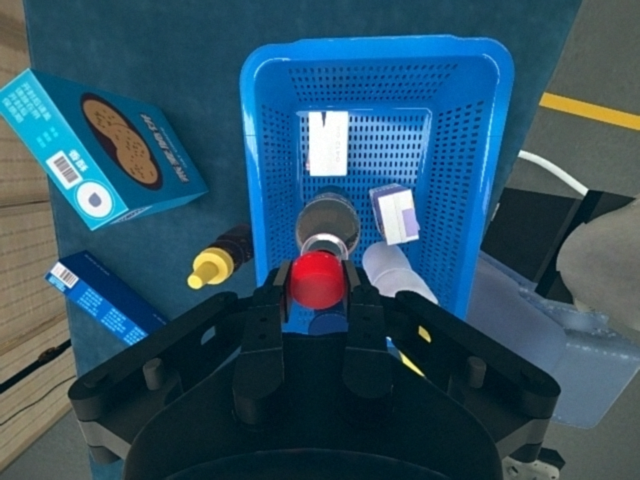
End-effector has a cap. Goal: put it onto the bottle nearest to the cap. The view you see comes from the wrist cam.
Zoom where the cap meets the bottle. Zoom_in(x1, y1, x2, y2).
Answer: zoom_in(260, 230, 360, 330)
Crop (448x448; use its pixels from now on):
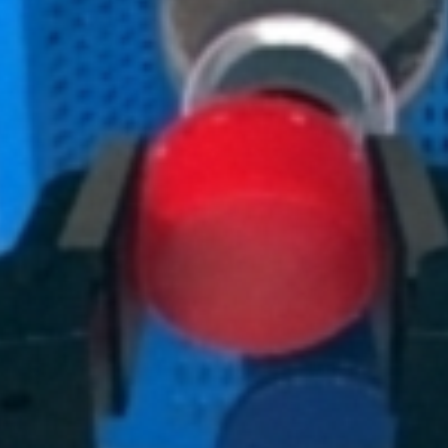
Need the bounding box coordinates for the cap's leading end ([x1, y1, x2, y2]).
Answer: [143, 95, 370, 271]
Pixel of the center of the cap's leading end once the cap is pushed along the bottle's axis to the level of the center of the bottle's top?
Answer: (261, 161)
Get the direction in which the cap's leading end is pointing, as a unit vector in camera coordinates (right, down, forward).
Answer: [-0.01, -0.54, 0.84]
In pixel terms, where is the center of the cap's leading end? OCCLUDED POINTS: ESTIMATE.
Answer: (256, 188)
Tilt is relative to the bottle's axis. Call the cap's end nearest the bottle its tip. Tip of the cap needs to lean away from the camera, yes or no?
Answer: Yes
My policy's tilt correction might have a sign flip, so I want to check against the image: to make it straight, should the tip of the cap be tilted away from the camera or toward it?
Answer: The tip should be tilted away from the camera.
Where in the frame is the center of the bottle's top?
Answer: (281, 160)
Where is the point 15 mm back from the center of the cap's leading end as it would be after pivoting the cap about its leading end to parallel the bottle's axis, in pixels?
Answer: (247, 240)
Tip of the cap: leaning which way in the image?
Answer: Left
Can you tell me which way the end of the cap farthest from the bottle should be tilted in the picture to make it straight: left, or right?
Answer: Left
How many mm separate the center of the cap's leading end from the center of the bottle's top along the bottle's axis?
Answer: 9 mm
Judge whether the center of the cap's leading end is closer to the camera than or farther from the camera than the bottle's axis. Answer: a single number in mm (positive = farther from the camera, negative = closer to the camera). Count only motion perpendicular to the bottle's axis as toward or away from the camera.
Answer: +1
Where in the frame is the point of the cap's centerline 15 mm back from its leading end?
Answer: (257, 266)
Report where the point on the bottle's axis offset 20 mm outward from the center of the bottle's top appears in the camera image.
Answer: (272, 224)
